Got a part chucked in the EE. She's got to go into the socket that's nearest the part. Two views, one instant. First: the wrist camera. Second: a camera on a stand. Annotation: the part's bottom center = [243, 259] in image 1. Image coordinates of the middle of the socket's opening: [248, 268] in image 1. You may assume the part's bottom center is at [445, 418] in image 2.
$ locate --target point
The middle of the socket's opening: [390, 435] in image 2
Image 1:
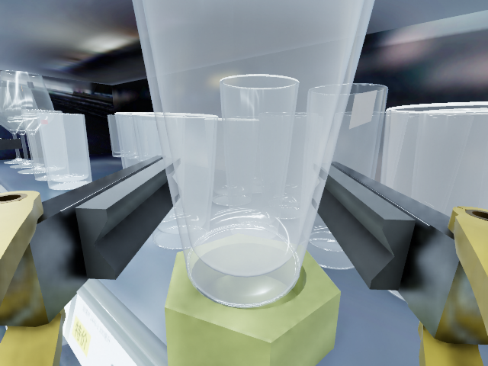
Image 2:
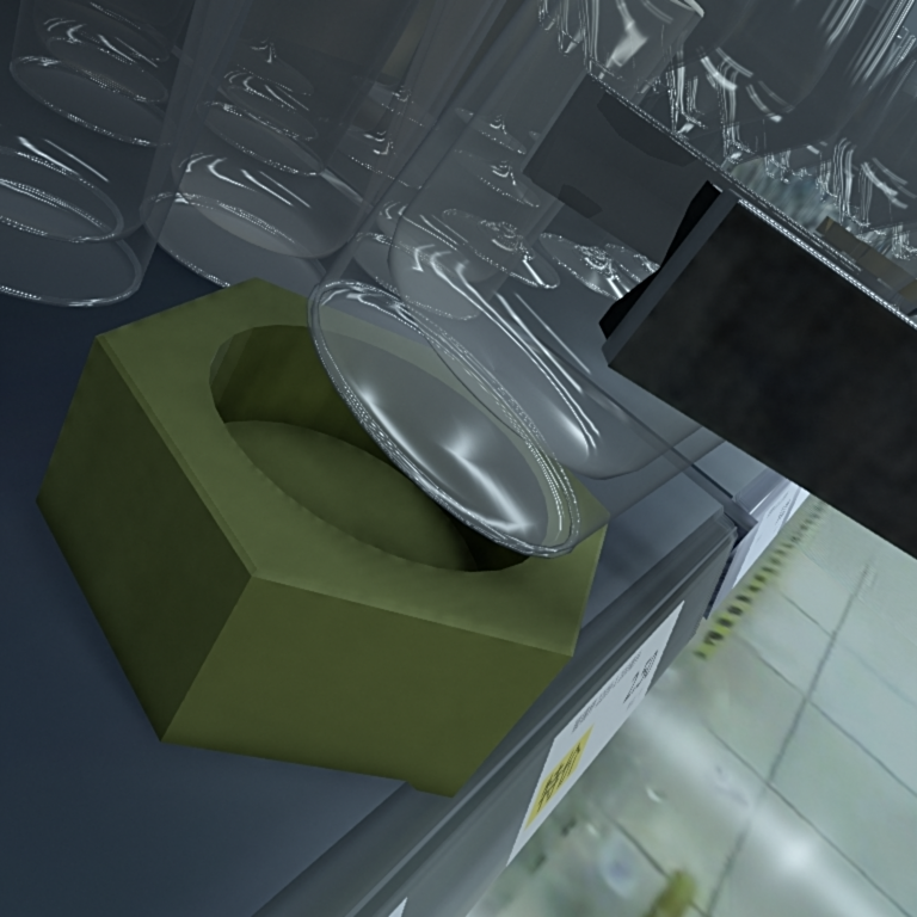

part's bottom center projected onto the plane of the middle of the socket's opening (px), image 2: [420, 458]
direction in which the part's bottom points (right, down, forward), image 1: [-0.03, 0.89, 0.45]
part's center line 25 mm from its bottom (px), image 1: [244, 223]
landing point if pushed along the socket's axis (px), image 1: [243, 274]
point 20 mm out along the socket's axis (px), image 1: [249, 237]

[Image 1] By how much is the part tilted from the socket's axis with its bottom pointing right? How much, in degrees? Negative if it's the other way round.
-1

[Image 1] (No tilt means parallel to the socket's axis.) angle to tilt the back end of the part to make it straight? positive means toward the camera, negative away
-14°

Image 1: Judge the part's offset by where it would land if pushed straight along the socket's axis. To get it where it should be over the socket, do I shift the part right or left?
right

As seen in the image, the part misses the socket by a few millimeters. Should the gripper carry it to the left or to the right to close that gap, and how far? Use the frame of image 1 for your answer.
To the right, 3 mm
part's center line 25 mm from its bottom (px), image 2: [549, 317]

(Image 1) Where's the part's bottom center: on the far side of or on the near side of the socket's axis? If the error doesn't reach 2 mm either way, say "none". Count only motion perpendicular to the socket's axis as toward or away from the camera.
near side

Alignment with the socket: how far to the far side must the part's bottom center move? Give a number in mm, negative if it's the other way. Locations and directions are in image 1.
6

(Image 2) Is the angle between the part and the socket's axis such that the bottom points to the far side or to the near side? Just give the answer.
near side

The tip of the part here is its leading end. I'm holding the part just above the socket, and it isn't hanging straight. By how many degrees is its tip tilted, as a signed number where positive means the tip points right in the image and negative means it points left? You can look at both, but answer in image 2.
-13°
